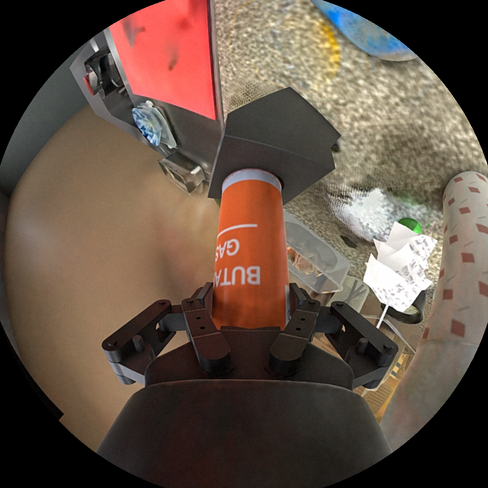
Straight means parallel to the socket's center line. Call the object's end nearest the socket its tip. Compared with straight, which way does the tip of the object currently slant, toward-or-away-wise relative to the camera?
Away from the camera

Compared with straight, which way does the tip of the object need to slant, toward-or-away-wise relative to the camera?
Toward the camera

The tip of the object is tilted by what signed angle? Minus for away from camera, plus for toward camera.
-14°

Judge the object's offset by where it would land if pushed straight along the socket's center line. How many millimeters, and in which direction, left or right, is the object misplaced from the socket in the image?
4.0 mm, left

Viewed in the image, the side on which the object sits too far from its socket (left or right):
Left

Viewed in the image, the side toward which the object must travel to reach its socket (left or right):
Right

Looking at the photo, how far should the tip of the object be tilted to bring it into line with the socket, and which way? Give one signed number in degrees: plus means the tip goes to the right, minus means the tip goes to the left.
2°

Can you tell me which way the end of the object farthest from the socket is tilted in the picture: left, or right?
Right

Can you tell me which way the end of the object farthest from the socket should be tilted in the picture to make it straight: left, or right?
Left
